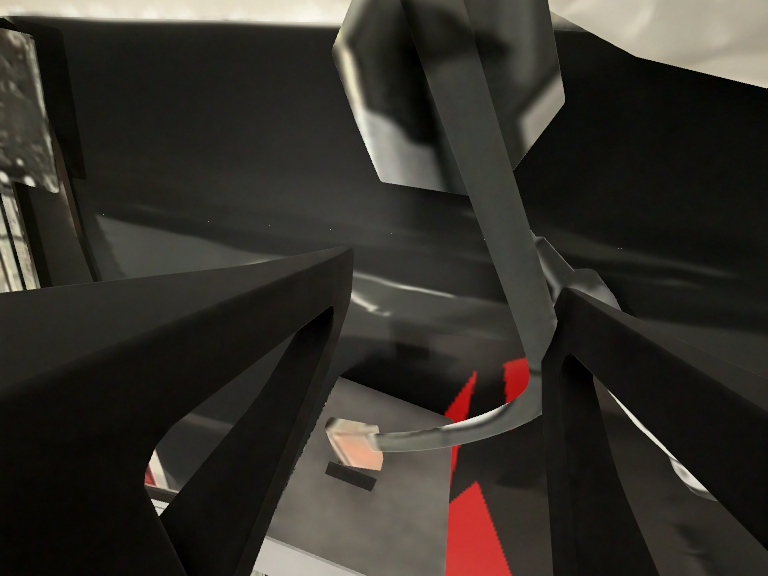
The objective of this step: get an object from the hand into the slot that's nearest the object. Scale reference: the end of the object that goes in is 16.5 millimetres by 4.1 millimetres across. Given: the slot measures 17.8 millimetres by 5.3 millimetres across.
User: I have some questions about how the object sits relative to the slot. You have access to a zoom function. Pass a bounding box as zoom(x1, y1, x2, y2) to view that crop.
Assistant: zoom(280, 320, 490, 530)
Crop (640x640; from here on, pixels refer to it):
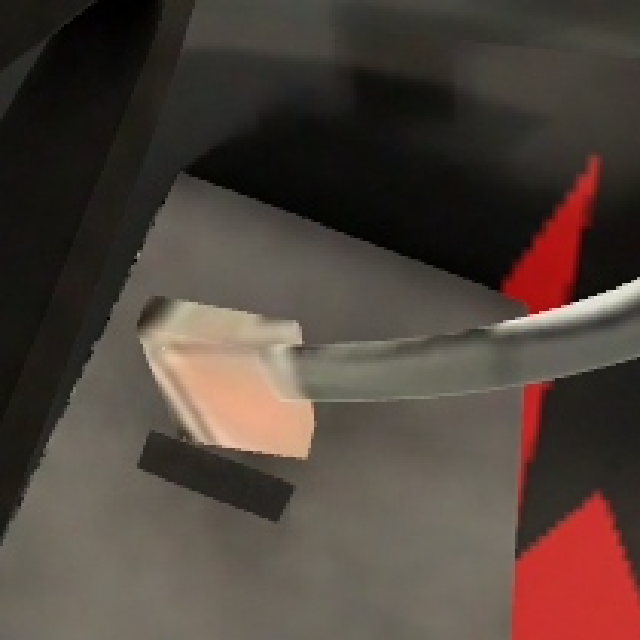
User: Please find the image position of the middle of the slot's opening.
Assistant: (216, 476)
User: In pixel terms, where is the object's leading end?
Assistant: (235, 435)
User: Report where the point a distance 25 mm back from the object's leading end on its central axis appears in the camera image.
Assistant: (240, 290)
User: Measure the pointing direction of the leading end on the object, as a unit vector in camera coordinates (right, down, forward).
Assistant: [-0.06, 0.82, 0.57]
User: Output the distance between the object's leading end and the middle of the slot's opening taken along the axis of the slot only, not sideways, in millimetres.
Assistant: 8
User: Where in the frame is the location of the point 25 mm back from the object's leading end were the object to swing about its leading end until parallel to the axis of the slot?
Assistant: (300, 276)
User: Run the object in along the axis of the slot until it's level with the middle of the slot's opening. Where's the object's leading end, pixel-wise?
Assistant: (217, 481)
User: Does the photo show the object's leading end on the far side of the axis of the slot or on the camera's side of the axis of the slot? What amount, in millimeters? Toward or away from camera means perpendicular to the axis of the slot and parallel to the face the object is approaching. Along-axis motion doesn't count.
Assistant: 0 mm
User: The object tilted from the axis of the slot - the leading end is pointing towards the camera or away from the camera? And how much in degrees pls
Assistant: 9.5 degrees away
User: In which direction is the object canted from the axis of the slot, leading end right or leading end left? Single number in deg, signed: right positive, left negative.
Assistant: 11.1
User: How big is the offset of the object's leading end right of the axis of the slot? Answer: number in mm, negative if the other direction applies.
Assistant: 0
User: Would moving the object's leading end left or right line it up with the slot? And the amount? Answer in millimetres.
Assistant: 0 mm
